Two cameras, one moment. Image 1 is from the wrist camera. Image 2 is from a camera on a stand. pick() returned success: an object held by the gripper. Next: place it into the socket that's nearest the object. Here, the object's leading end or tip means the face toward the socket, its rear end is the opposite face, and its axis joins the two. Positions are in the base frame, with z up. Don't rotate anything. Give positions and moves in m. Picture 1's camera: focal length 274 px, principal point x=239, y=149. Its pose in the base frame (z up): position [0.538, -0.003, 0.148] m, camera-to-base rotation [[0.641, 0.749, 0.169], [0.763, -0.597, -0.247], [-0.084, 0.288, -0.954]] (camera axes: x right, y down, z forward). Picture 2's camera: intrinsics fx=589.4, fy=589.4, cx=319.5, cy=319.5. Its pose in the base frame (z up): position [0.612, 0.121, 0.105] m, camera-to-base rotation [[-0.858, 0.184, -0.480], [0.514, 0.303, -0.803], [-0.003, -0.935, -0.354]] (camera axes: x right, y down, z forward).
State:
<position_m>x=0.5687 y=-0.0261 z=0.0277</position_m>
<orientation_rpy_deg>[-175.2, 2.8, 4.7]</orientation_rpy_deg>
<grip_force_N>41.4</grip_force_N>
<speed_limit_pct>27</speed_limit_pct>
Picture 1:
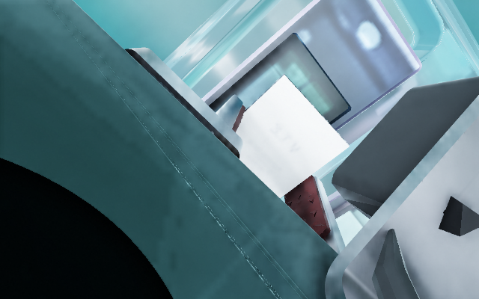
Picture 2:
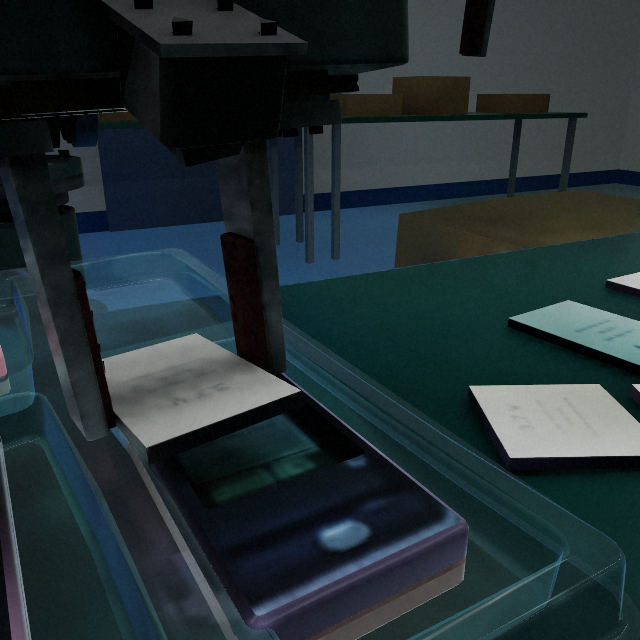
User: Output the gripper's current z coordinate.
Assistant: 0.0277 m
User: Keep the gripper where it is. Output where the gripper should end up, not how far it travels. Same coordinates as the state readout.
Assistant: x=0.5687 y=-0.0261 z=0.0277
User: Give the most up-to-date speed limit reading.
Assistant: 27%
